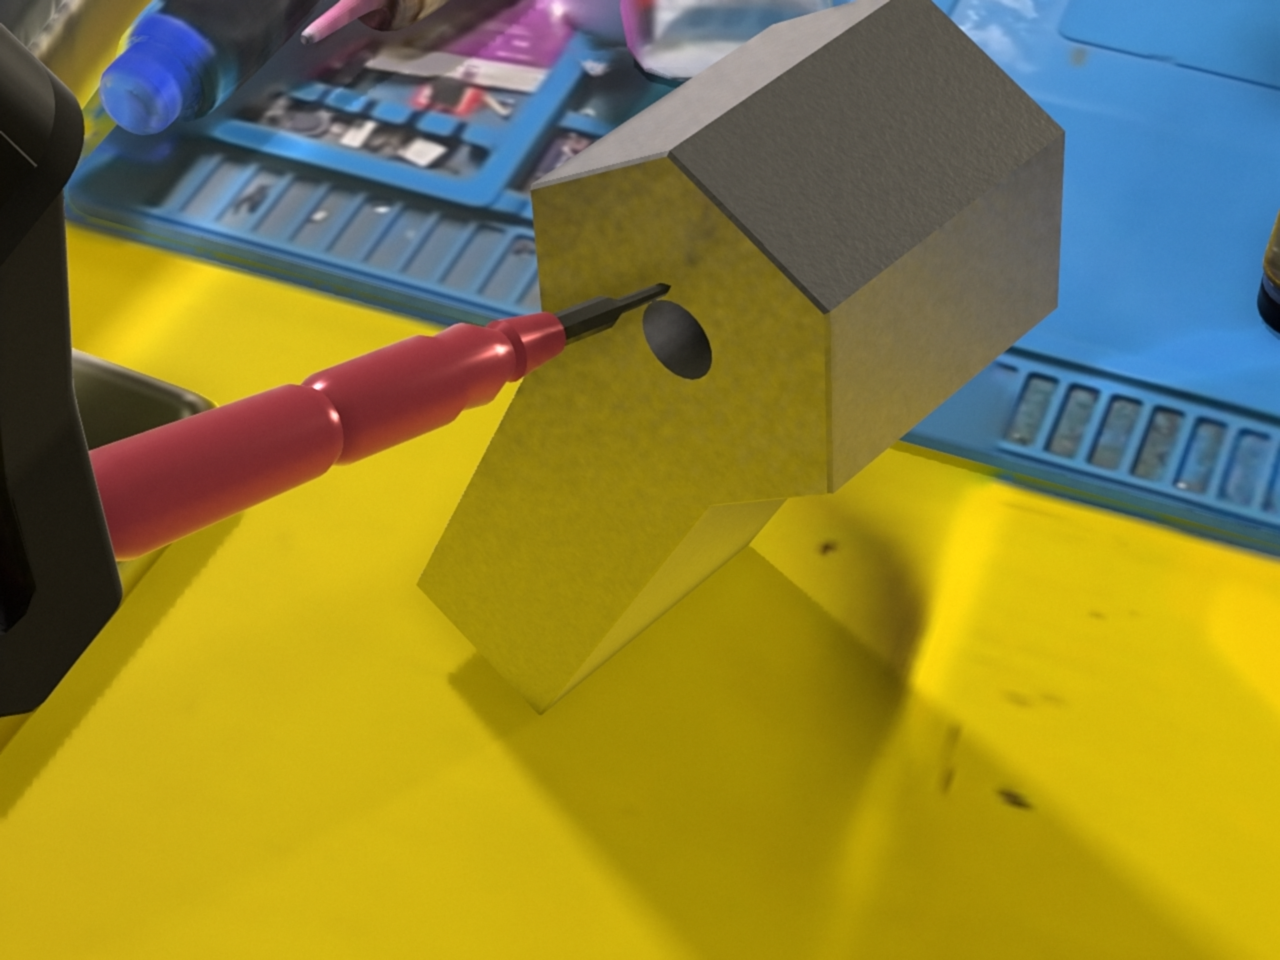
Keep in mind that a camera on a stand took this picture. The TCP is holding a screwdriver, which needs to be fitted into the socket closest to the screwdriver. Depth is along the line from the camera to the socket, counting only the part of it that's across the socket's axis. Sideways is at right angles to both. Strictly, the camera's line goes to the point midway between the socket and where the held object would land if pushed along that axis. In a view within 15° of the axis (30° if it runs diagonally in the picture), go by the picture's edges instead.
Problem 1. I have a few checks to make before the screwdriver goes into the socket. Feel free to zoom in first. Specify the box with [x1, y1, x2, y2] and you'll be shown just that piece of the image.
[460, 30, 910, 480]
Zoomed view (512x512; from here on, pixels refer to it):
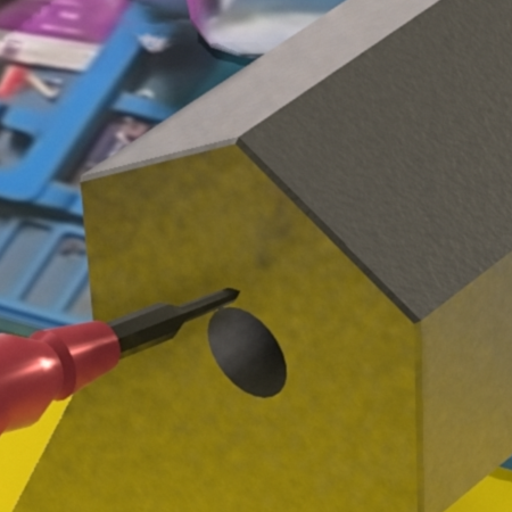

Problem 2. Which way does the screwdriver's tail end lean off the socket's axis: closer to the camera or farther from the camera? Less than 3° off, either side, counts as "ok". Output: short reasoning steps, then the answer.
If it were straight, the screwdriver would be seen about 52° from end-on
It's seen about 46° from end-on
Its tail end leans 52 - 46 = 6° closer to the camera, so its leading end points farther from the camera
Final answer: closer

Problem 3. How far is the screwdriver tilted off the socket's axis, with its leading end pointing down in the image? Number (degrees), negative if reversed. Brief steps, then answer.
Leading end at (240, 291)
30 mm back along its center line: (27, 374)
If it were straight, that would be at (38, 437)
The difference has a component of 56.5 px up in the image
At about 10.6 px/mm, that's 56.5 / 10.6 = 5.3 mm
Its tail end leans asin(5.3 / 30) = 10° that way, so its leading end points down in the image
Final answer: 10

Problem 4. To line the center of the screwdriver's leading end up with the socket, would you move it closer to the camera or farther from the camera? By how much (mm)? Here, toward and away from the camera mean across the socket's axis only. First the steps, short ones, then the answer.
Leading end at (240, 291), socket at (246, 352)
Gap along the axis ≈ 1.5 mm
Pushed straight in, it lands at (250, 284)
Its miss has a component of 43.4 px closer to the camera
Scale that way ≈ 6.06 px/mm
Offset = 43.4 / 6.06 = 7.2 mm
Final answer: 7.2 mm farther
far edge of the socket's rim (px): (221, 370)
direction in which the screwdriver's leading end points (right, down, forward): [0.68, -0.31, 0.67]
